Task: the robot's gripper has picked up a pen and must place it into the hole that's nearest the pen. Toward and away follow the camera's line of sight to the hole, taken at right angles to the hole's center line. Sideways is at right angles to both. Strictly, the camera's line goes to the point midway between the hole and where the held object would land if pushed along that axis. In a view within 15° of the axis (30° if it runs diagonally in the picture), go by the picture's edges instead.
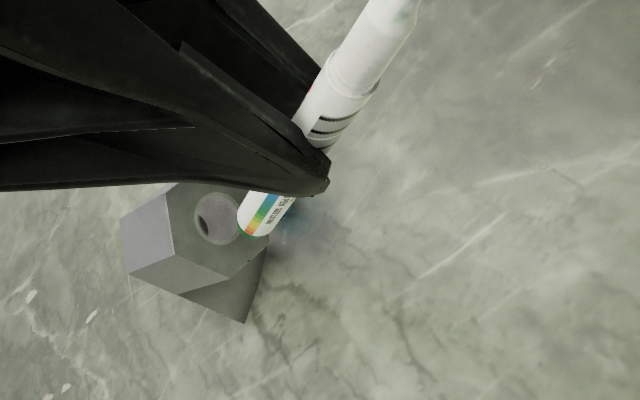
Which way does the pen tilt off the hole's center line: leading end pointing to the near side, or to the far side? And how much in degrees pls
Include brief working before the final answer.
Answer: Leading end at [251, 224]
50 mm back along its center line: [290, 166]
If it were straight, that would be at [346, 186]
The difference has a component of 38.1 px to the near side
At about 3.64 px/mm, that's 38.1 / 3.64 = 10.5 mm
Its tail end leans asin(10.5 / 50) = 12° that way, so its leading end points to the far side
Final answer: far side, 12°

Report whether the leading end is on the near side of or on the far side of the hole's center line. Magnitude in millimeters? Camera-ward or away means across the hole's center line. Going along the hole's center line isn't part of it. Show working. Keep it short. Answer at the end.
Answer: Leading end at [251, 224], hole at [219, 218]
Gap along the axis ≈ 7.2 mm
Pushed straight in, it lands at [241, 228]
Its miss has a component of 16.1 px to the far side
Scale that way ≈ 3.14 px/mm
Offset = 16.1 / 3.14 = 5.1 mm
Final answer: far side, 5.1 mm

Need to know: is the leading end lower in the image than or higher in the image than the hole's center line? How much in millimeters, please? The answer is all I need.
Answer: lower, 5.2 mm

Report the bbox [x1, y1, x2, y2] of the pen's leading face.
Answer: [236, 209, 267, 239]

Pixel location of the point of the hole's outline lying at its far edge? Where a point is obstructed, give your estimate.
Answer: [237, 210]

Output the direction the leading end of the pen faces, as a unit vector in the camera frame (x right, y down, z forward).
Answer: [-0.25, 0.29, 0.92]
